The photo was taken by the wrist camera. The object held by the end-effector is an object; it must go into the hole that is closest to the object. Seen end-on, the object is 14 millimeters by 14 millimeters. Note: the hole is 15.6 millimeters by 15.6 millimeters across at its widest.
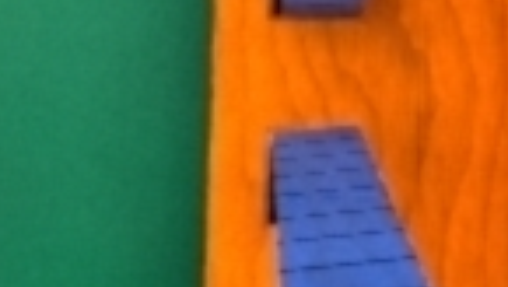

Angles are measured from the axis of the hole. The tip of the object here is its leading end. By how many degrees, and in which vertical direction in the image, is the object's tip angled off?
11° up
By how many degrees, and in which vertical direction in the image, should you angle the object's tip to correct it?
11° down
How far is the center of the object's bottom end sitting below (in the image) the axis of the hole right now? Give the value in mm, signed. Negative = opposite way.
-0.6
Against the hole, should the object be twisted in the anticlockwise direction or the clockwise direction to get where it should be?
clockwise
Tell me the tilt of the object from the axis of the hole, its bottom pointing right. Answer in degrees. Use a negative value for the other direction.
-1
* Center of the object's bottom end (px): [319, 172]
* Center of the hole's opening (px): [314, 179]
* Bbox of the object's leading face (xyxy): [270, 124, 367, 220]
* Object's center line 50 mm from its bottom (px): [333, 236]
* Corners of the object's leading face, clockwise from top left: [270, 132], [359, 124], [367, 211], [279, 220]
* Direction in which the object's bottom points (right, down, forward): [-0.06, -0.04, 1.00]
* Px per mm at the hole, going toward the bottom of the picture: 5.9
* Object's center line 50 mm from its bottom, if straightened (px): [325, 161]
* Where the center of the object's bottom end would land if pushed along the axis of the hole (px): [316, 176]
